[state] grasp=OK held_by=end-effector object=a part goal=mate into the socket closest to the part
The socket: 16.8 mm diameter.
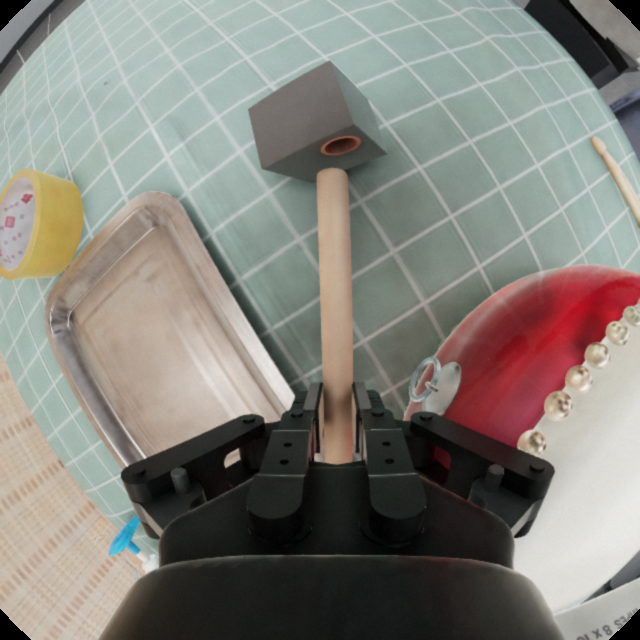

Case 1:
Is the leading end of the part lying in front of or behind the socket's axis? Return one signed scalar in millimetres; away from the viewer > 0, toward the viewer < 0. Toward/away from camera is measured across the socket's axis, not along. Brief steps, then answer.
Leading end at (331, 171), socket at (340, 146)
Gap along the axis ≈ 10.7 mm
Pushed straight in, it lands at (326, 153)
Its miss has a component of 3.5 px away from the viewer
Scale that way ≈ 0.78 px/mm
Offset = 3.5 / 0.78 = 4.5 mm
So: 4.5
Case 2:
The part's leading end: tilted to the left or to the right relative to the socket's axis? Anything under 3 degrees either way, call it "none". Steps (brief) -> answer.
Leading end at (331, 171)
50 mm back along its center line: (335, 268)
If it were straight, that would be at (357, 265)
The difference has a component of 21.6 px to the left
At about 2.04 px/mm, that's 21.6 / 2.04 = 10.6 mm
Its tail end leans asin(10.6 / 50) = 12° that way, so its leading end points to the right
So: right
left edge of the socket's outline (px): (324, 150)
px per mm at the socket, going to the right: 2.0
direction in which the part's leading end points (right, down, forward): [-0.03, -0.99, -0.13]
